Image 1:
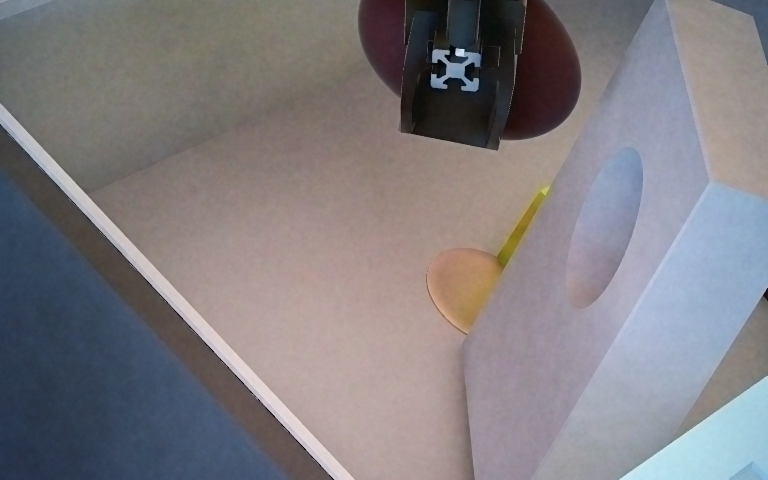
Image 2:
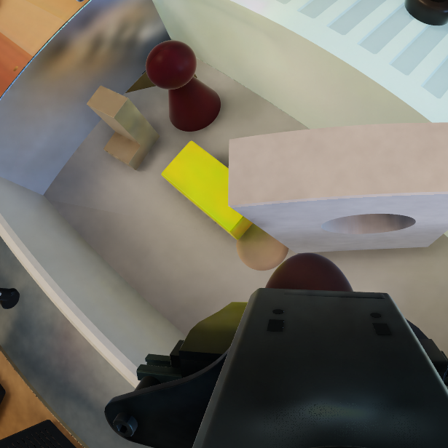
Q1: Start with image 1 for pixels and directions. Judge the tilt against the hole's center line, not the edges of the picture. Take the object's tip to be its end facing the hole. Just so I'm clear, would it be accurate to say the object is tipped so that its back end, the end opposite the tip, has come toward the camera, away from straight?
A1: Yes

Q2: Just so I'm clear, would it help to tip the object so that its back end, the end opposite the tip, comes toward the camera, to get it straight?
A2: No

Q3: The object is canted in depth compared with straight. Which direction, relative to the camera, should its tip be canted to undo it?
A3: Toward the camera

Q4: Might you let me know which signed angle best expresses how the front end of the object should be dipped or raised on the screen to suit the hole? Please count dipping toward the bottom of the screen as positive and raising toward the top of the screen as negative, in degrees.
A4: -11.7°

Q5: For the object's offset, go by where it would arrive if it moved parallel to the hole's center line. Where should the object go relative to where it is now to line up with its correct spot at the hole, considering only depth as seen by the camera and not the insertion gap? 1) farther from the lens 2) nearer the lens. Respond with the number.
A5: 2

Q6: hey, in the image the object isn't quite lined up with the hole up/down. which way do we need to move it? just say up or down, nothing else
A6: down

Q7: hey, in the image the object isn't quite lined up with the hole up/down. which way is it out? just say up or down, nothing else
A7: up

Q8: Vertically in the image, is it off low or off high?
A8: High
